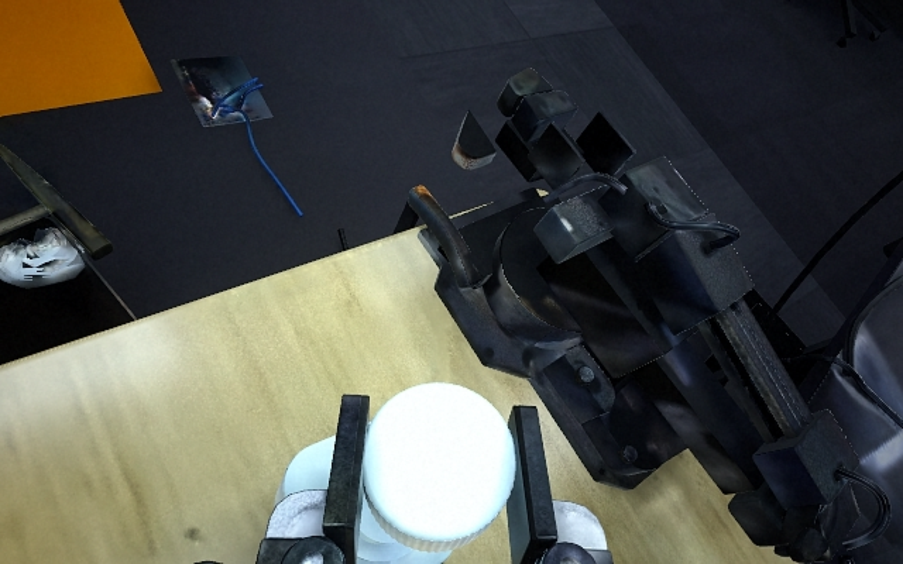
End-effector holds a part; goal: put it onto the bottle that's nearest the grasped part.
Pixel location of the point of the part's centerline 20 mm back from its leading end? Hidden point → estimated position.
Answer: [439, 455]
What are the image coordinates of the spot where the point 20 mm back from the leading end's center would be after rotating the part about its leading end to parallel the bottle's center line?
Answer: [458, 462]
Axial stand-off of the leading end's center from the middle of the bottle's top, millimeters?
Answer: Hard to tell from nearly end-on: roughly 20 to 41 mm. A look from the side would help.
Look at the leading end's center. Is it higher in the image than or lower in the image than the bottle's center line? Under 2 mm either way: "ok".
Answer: higher
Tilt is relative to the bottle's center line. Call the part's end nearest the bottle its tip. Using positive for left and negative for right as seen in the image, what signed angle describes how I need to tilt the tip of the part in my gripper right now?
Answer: 14°
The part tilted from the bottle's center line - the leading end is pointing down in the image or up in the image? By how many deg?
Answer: down, 5 degrees
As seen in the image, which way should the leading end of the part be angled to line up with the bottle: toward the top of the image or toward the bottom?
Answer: top
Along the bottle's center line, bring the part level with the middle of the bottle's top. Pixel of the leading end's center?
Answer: [405, 488]
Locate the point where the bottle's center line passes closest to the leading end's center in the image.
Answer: [418, 483]
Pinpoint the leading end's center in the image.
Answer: [435, 473]
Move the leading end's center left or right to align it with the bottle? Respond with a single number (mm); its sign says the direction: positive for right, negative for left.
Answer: -4.9
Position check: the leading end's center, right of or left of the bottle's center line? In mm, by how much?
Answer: right, 4.9 mm
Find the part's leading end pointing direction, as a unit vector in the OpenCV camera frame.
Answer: [-0.08, 0.53, 0.84]
